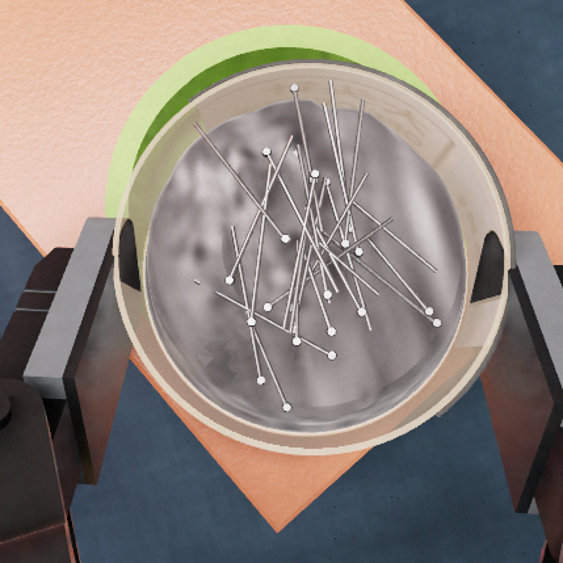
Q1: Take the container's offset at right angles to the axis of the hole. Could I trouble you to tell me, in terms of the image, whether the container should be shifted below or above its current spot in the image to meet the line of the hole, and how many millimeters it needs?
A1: Above, 13.7 mm

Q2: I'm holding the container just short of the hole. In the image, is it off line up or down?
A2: down

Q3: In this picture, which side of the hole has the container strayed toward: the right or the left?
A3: It has strayed toward the right.

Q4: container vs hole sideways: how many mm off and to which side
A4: 2.4 mm, right

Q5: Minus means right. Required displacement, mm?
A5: 2.4 mm

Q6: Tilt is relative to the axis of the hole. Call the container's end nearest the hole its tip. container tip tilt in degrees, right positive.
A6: 2

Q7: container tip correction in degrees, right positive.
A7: -2

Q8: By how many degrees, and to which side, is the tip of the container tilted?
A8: 2° to the right

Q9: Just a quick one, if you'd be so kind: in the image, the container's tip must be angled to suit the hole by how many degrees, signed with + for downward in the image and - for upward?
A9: -3°

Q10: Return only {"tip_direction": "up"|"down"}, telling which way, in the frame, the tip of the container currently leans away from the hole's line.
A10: {"tip_direction": "down"}

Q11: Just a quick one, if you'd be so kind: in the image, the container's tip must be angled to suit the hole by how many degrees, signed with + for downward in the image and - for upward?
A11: -3°
